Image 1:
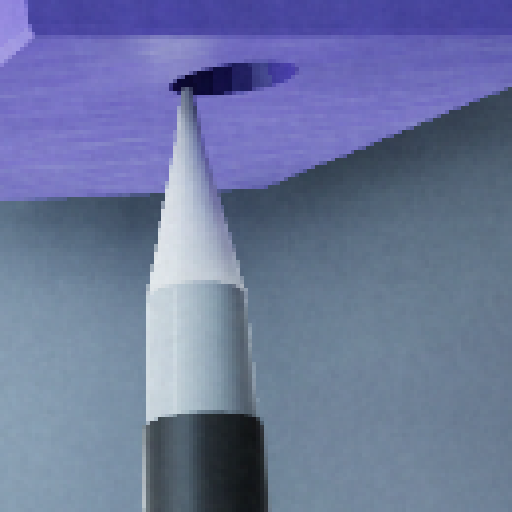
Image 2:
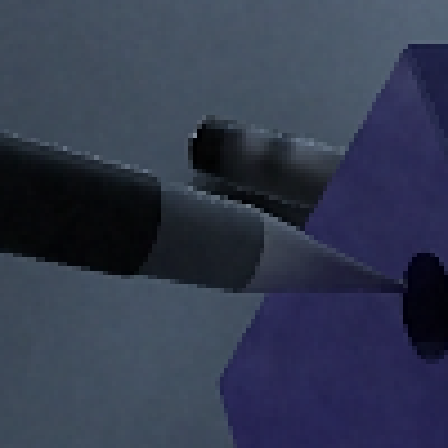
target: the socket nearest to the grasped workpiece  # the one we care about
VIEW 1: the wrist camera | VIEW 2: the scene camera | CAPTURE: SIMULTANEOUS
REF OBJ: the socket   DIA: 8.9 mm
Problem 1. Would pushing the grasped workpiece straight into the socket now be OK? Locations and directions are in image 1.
Not yet. Swing the grasped workpiece's rear end 3.5° to the right and 15.9° further from the camera, pivoting on its leading end. Move the grasped workpiece 3.3 mm to the right. Then push it straight in.
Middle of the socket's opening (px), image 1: (234, 78)
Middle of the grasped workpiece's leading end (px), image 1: (187, 90)
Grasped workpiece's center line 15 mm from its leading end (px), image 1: (196, 299)
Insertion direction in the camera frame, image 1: [-0.12, -0.99, -0.12]
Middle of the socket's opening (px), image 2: (427, 307)
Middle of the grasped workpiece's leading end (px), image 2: (405, 288)
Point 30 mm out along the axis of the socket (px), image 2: (60, 337)
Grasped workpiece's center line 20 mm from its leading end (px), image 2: (185, 236)
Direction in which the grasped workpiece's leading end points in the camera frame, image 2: [0.83, 0.24, 0.50]
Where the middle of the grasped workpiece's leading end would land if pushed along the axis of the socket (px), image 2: (409, 288)
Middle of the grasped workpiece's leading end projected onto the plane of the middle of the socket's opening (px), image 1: (186, 85)
